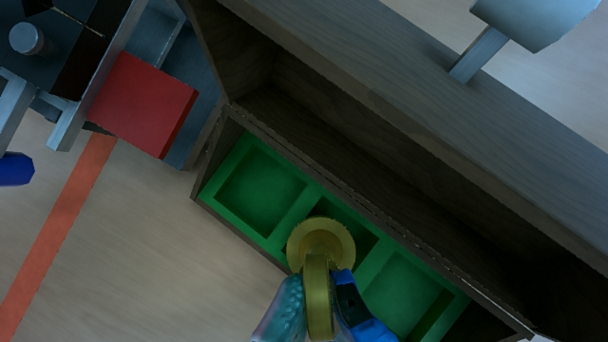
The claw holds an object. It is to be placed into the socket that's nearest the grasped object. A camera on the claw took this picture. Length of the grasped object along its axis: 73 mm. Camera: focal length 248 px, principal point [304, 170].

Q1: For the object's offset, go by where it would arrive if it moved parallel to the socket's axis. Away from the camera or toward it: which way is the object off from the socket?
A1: away
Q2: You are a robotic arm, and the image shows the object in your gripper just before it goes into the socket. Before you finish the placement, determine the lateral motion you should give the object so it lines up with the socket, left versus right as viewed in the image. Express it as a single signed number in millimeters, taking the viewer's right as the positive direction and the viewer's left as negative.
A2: +5.4 mm
